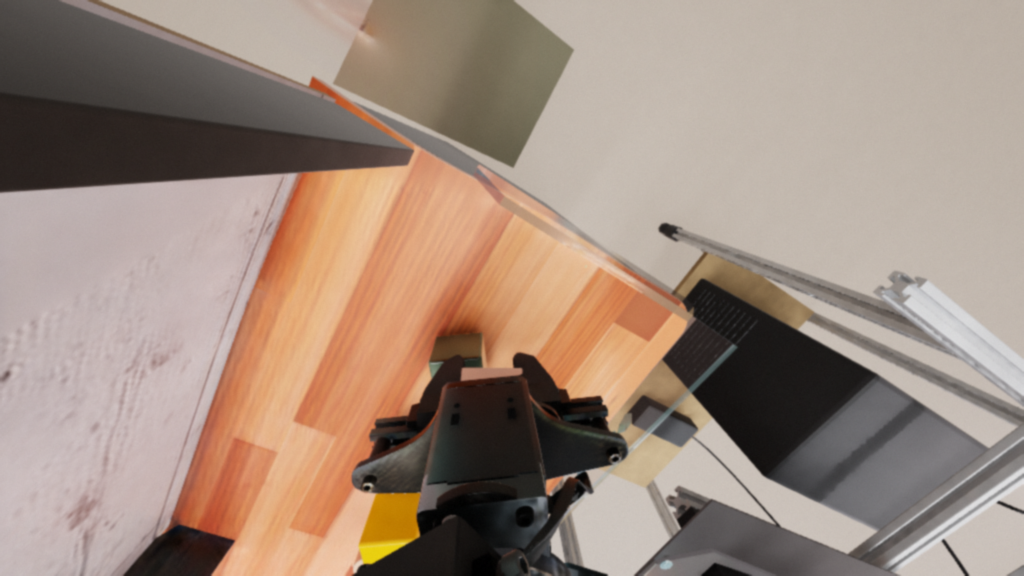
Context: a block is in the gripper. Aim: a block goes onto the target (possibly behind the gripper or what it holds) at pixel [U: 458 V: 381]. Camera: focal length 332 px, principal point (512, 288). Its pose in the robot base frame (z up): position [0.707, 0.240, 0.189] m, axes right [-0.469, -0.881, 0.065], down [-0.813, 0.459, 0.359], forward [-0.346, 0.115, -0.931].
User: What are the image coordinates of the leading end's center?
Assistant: (491, 391)
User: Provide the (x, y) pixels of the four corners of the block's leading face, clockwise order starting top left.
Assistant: (461, 366), (522, 366), (518, 413), (461, 414)
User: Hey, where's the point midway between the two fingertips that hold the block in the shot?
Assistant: (490, 370)
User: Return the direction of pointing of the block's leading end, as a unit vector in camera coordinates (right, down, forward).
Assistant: [-0.07, -0.37, 0.93]
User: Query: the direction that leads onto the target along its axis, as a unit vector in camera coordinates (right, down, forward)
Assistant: [-0.06, -0.36, 0.93]
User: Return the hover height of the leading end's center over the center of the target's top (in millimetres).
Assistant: 20
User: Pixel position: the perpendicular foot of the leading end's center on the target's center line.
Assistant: (454, 404)
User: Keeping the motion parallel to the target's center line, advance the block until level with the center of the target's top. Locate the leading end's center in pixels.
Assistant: (490, 368)
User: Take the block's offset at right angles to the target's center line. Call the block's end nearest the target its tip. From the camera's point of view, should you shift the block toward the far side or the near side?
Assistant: The far side
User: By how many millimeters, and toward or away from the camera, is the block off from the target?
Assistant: 9 mm toward the camera.
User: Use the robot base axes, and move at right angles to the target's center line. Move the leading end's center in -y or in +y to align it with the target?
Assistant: +y
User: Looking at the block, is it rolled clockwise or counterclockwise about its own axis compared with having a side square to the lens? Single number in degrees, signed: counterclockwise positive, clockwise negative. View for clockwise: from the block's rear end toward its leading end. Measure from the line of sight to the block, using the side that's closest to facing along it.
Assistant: -3
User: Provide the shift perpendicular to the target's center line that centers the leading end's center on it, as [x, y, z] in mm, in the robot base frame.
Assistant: [2.1, 20.2, 0.0]
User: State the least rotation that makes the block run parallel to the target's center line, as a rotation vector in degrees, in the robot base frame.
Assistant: [0, 1, 0]
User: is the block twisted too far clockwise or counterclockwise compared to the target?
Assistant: clockwise
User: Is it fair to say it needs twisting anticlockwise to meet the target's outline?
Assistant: Yes
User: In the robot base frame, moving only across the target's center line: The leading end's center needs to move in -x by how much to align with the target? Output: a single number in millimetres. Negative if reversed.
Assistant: -2
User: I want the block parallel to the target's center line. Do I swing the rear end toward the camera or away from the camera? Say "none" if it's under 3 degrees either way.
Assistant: none
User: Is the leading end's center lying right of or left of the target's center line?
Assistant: right
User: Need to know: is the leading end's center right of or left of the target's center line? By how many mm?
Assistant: 18 mm right
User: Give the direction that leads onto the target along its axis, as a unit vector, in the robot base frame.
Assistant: [0.00, 0.00, -1.00]
